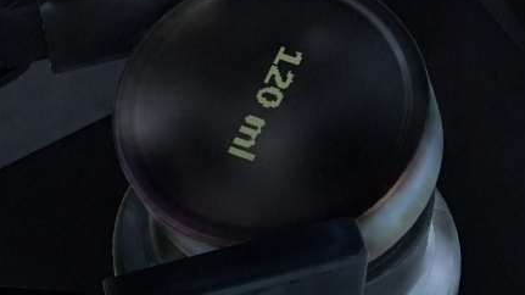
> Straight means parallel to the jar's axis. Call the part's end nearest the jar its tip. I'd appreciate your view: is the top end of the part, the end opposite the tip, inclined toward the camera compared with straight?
Yes
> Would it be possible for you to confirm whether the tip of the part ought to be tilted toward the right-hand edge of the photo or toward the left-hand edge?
It ought to be tilted toward the left-hand edge.
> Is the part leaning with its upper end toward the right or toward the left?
Its upper end is leaning toward the left.
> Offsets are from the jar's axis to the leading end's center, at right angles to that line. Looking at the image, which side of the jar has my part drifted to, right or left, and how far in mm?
Left, 1 mm
